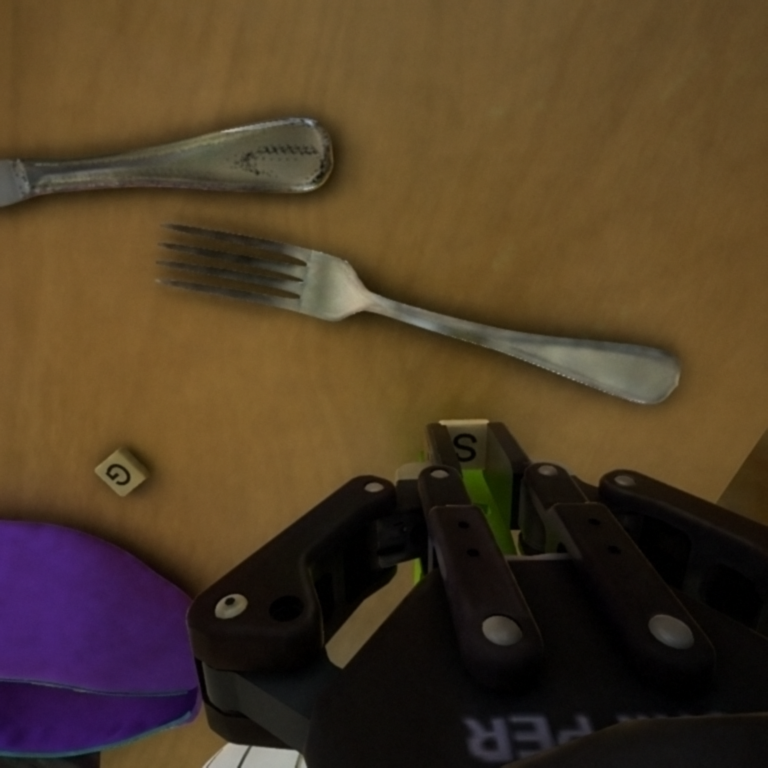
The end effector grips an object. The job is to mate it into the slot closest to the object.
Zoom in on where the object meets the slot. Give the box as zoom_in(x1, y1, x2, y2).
zoom_in(340, 370, 500, 530)
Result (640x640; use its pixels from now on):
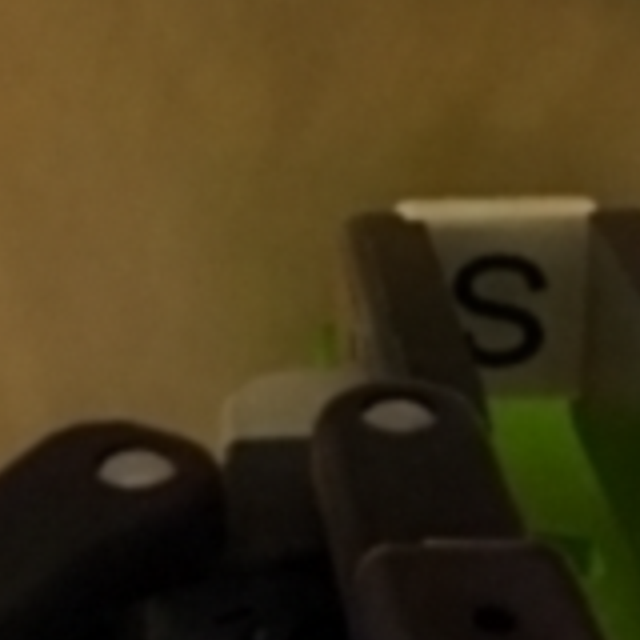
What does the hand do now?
Swing the object's back end 4.7° right, pivoting on its leading end. Twist it 6.1° clockwise, as seen from its back end. Shift the object 2 mm right and 6 mm to the near side. Then slide it straight in.
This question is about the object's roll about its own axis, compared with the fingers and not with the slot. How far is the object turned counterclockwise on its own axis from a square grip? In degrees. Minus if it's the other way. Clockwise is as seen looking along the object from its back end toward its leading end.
0.9
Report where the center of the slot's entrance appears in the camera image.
(489, 546)
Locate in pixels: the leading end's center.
(490, 392)
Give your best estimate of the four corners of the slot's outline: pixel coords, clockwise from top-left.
(376, 515), (596, 538), (606, 579), (378, 555)
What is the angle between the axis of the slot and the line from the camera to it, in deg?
57.7°
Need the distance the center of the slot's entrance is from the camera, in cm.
17.9 cm
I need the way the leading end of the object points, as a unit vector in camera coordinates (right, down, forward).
[0.01, 0.95, 0.31]
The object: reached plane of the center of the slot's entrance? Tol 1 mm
No
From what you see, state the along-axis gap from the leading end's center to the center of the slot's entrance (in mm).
12 mm
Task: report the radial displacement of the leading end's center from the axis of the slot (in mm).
6 mm
